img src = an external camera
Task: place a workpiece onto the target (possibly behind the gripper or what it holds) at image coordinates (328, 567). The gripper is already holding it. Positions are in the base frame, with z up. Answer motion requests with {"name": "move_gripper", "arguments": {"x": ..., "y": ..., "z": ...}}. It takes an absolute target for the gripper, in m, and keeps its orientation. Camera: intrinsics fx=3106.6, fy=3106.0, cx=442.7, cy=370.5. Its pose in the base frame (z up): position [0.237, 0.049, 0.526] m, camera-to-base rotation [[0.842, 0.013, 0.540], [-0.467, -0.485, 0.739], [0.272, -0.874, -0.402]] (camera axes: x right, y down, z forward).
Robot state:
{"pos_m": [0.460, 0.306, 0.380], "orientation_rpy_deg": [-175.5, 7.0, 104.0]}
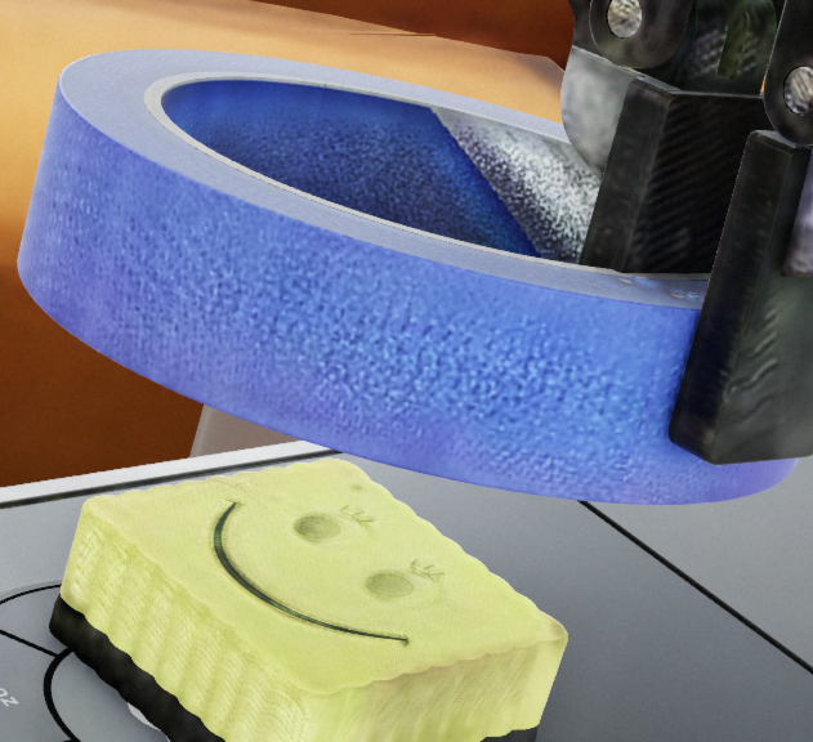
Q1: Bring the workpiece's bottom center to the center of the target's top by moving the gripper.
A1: {"name": "move_gripper", "arguments": {"x": 0.461, "y": 0.311, "z": 0.344}}
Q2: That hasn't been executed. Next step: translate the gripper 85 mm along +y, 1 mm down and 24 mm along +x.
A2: {"name": "move_gripper", "arguments": {"x": 0.484, "y": 0.391, "z": 0.379}}
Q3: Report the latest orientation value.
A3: [-175.5, 7.0, 104.0]
